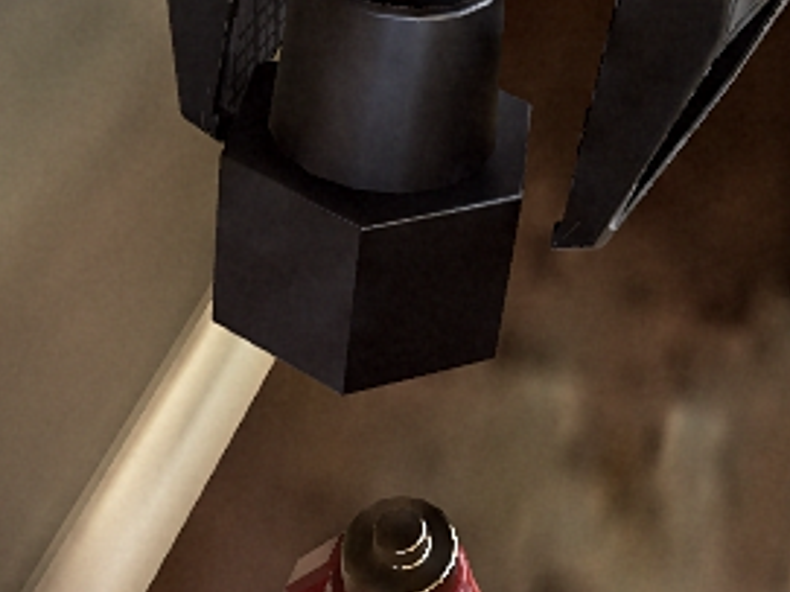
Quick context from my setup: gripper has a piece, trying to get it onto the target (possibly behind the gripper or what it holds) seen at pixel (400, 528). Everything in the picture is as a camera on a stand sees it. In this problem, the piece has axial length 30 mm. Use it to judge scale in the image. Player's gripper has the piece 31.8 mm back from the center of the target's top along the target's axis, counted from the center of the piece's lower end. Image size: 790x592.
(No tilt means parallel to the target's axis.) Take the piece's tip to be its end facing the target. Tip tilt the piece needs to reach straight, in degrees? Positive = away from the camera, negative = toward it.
+13°
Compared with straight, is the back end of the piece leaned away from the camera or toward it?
Away from the camera
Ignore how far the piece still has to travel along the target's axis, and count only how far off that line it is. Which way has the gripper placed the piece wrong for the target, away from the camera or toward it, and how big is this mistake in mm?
Away from the camera, 2.9 mm.
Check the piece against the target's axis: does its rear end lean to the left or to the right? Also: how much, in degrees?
right, 6°
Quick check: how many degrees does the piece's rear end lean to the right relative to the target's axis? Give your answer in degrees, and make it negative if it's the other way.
6
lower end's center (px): (365, 291)
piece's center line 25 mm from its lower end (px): (395, 21)
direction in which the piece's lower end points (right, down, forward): [-0.18, 0.83, 0.53]
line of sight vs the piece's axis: 51°
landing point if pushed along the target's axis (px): (369, 502)
